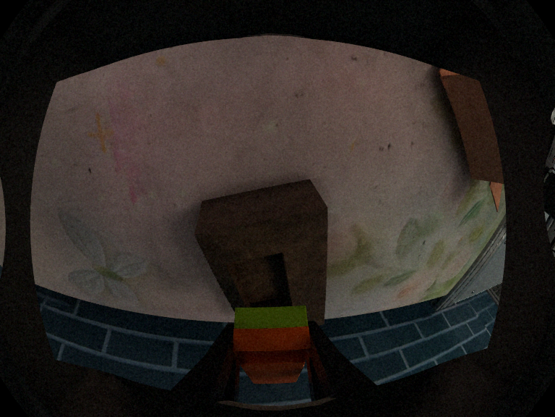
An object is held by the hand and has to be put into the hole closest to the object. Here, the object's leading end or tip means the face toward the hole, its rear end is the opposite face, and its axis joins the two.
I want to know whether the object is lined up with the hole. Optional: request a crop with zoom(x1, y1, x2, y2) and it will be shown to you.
zoom(200, 210, 400, 410)
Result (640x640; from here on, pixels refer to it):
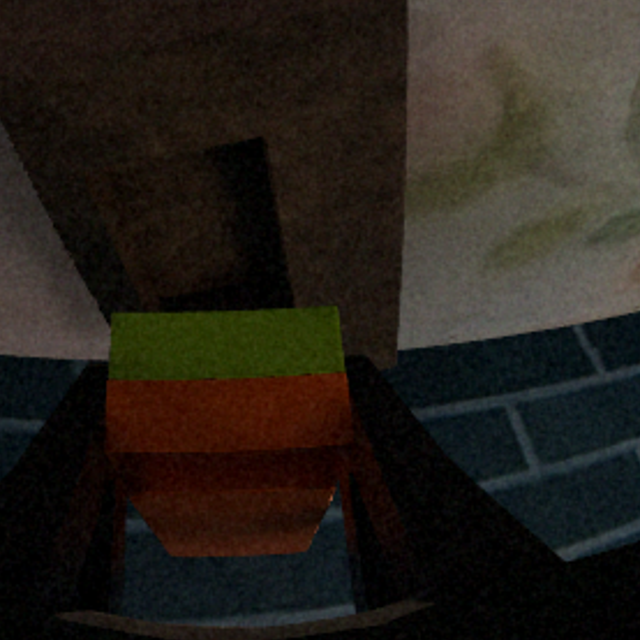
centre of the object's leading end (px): [230, 393]
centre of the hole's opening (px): [206, 262]
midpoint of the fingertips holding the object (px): [228, 389]
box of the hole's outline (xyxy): [81, 135, 298, 348]
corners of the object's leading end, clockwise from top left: [110, 311], [338, 304], [308, 440], [160, 445]
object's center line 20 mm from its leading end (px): [234, 503]
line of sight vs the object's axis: 69°
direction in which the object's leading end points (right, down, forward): [-0.04, -0.60, 0.80]
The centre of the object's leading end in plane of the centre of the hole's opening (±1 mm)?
no
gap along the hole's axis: 29.7 mm
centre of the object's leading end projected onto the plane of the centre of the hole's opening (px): [208, 257]
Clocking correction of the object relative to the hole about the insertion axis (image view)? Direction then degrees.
CCW 7 deg
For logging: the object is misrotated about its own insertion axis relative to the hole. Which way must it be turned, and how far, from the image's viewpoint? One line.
counterclockwise 7 degrees
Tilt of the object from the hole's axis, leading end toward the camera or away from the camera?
toward
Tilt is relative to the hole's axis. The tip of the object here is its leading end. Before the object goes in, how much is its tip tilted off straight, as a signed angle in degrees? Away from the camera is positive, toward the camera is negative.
-4°
